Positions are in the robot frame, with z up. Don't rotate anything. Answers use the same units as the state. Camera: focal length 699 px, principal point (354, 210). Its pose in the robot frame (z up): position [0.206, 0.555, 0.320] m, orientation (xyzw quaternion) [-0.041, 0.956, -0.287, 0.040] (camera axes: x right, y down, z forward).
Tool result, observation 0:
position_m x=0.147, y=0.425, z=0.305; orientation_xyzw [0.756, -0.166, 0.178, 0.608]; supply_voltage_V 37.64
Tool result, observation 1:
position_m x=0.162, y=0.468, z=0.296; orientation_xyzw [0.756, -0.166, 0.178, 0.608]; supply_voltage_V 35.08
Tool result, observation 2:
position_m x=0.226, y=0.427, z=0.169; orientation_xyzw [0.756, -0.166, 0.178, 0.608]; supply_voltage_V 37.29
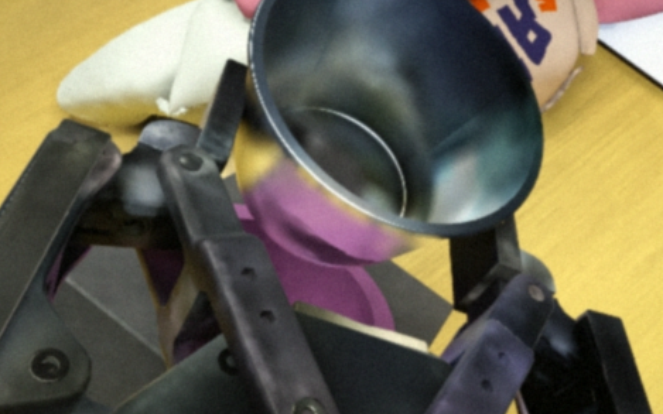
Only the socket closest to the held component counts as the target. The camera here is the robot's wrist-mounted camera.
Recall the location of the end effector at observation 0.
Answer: x=0.147, y=0.425, z=0.305

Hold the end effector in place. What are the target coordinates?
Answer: x=0.226, y=0.427, z=0.169
